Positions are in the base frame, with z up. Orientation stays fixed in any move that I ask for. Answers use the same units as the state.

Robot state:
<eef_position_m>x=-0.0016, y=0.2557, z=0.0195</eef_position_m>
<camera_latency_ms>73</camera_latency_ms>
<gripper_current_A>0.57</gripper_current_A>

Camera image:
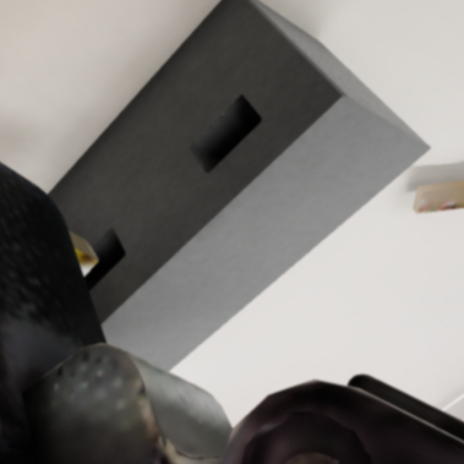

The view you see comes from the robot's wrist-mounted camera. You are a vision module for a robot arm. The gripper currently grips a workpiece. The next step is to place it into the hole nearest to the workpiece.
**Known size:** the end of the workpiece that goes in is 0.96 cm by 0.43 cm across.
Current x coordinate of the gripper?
-0.0016 m
